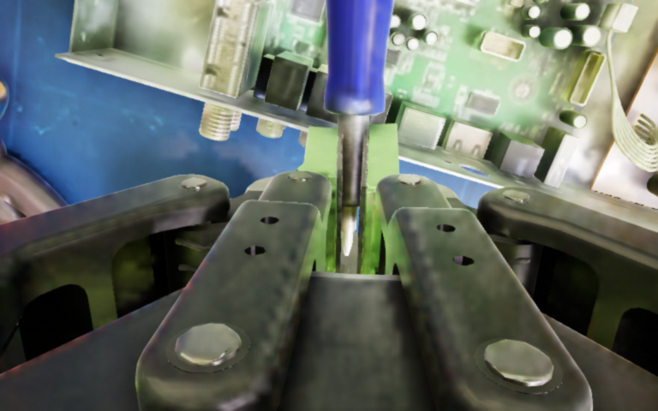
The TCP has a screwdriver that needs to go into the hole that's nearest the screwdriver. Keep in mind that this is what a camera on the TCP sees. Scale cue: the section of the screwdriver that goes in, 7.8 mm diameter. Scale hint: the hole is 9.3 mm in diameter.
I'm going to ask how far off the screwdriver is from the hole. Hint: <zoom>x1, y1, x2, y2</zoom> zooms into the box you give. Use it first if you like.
<zoom>270, 160, 450, 340</zoom>
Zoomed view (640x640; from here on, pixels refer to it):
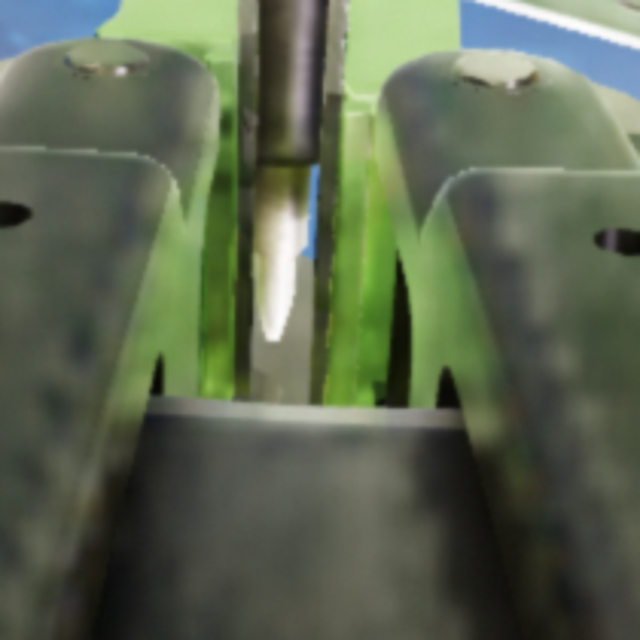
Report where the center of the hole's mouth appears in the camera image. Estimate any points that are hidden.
(221, 390)
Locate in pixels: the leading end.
(272, 338)
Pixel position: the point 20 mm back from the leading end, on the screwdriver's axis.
(285, 78)
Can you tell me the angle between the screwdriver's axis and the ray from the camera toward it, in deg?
72.0°
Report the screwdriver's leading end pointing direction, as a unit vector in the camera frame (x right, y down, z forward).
[-0.04, 0.97, 0.22]
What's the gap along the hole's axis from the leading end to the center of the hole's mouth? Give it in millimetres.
5.0 mm
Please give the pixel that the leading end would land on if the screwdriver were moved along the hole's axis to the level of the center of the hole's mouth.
(269, 397)
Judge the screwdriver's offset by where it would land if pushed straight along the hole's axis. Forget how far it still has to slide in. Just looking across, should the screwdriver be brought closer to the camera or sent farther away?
farther away
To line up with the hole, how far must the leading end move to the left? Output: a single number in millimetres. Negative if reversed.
3.7
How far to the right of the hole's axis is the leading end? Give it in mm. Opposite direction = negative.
3.7
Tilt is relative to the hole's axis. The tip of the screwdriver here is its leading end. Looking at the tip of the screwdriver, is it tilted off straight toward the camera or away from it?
Toward
